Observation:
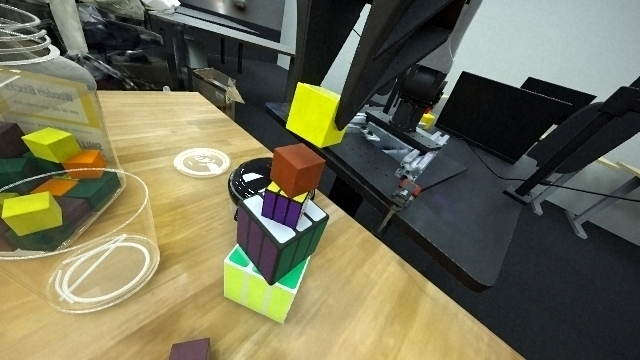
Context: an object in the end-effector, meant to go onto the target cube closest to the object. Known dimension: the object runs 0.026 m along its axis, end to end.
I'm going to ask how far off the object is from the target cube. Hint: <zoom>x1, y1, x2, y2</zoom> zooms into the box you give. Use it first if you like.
<zoom>250, 50, 390, 190</zoom>
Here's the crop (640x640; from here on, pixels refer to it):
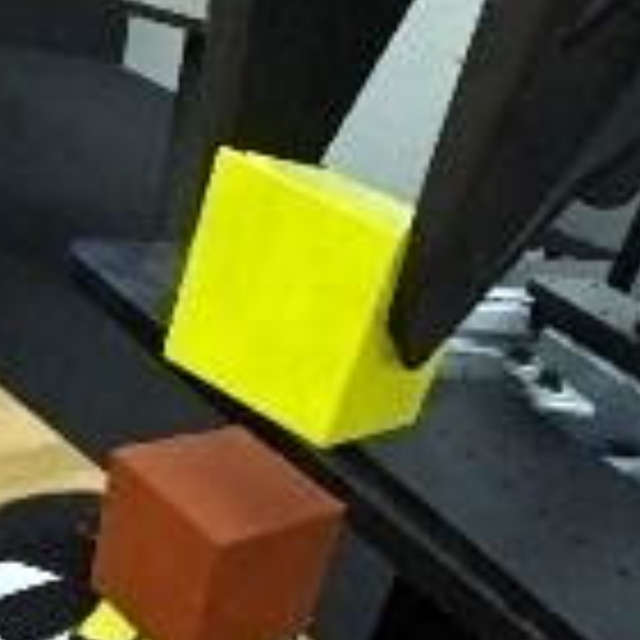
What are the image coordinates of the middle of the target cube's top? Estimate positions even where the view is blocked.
(232, 477)
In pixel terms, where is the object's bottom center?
(293, 392)
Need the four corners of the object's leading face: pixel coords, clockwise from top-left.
(159, 356), (271, 347), (413, 425), (321, 451)
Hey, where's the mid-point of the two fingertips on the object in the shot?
(311, 303)
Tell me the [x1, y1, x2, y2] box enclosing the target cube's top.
[109, 423, 350, 544]
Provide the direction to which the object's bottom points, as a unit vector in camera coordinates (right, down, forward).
[-0.34, 0.81, 0.47]
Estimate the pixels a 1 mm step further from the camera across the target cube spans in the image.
3.3
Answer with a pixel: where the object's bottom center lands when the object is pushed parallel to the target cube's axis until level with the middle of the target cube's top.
(262, 504)
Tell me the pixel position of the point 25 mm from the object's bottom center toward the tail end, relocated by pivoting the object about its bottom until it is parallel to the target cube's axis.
(346, 201)
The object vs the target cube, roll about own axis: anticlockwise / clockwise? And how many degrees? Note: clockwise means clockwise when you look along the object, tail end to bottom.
Anticlockwise, 11°
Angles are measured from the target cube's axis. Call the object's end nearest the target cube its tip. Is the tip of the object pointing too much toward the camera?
Yes
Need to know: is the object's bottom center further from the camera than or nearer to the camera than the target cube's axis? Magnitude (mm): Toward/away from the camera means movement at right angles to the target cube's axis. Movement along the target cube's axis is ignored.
Nearer, 5.4 mm
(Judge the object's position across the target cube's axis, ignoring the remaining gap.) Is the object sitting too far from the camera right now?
No
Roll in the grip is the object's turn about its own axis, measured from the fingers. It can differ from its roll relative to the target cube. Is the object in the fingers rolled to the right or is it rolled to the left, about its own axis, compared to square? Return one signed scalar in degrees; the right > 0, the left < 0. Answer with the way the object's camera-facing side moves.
-1
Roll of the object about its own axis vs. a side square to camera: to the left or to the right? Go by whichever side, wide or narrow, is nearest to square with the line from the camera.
Left
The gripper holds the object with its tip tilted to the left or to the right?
The tip is tilted to the left.
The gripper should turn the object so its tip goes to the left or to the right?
So the tip goes to the right.
